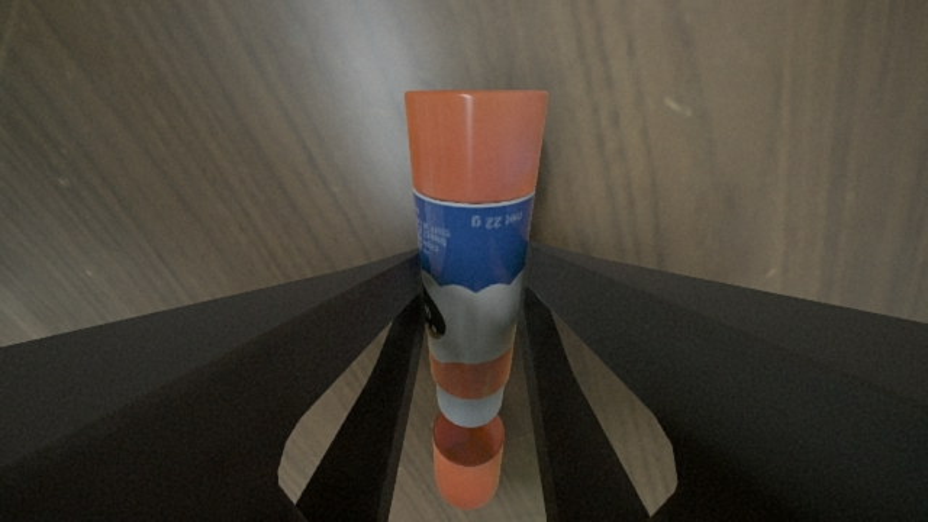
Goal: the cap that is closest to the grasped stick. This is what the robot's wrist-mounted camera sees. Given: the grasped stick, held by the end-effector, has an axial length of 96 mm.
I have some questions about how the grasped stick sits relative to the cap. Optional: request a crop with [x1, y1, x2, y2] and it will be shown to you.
[230, 52, 700, 522]
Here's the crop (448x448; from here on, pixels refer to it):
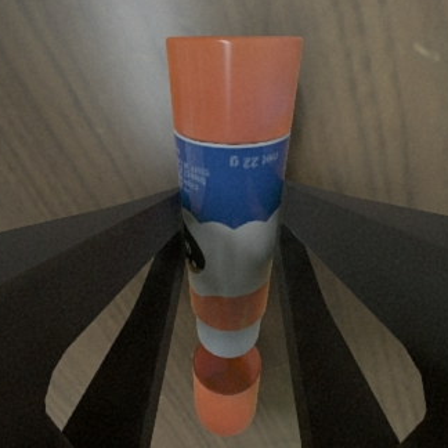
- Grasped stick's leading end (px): (228, 325)
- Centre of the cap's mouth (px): (226, 359)
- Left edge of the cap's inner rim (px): (195, 357)
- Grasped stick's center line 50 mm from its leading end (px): (230, 224)
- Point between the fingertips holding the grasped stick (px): (230, 201)
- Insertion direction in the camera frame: [-0.02, 0.94, 0.35]
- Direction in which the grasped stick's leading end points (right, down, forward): [0.00, 0.85, 0.53]
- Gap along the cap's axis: 14 mm
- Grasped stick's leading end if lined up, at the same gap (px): (227, 333)
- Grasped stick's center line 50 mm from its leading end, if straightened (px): (231, 208)
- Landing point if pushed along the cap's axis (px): (227, 351)
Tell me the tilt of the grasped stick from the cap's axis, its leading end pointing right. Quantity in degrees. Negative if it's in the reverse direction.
0.4
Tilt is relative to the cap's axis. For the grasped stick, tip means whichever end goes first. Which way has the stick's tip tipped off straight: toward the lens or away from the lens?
Away from the lens, by 11.1°.
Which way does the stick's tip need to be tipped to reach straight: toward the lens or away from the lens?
Toward the lens, by 11.1°.
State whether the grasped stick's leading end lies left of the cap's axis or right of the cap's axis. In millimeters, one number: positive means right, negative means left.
0
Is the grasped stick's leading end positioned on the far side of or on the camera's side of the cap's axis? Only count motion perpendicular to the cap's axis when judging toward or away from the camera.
Far side
